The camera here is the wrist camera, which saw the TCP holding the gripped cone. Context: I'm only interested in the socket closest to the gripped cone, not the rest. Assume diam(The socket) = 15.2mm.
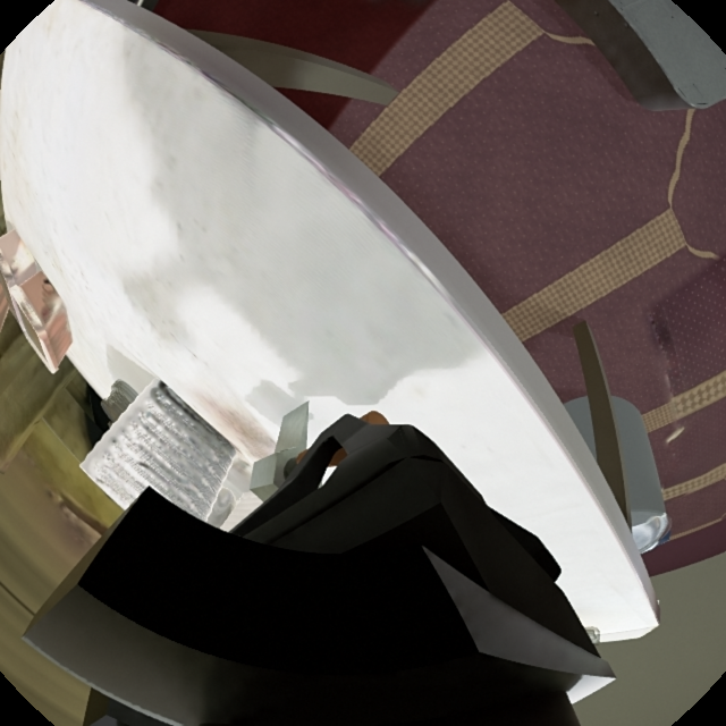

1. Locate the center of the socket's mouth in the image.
(299, 474)
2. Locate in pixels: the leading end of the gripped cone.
(301, 462)
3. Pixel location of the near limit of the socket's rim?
(284, 478)
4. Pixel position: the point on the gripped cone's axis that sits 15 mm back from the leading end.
(328, 453)
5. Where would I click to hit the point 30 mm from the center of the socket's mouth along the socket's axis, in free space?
(340, 462)
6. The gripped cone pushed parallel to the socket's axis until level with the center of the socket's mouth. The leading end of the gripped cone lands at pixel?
(296, 464)
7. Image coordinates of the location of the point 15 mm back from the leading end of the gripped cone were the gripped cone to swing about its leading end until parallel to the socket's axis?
(321, 455)
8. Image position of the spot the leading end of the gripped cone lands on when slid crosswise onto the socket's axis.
(305, 472)
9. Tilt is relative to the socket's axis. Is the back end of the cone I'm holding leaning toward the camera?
No.
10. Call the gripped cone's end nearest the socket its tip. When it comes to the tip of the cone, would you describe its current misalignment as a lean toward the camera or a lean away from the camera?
Toward
